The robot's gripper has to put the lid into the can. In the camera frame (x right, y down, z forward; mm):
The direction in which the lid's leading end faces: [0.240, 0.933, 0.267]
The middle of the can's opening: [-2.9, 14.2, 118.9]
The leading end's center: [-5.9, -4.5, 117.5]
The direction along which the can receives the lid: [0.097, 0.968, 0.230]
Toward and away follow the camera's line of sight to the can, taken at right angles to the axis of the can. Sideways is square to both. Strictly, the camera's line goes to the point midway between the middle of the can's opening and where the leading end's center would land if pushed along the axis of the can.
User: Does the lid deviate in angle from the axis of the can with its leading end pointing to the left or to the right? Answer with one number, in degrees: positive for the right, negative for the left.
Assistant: 8.5
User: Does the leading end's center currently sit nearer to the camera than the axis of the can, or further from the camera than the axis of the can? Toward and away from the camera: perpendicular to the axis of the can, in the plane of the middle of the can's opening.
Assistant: Further
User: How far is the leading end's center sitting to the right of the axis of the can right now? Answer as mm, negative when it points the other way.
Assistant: -1.0
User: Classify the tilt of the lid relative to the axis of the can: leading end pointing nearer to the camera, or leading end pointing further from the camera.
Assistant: Further
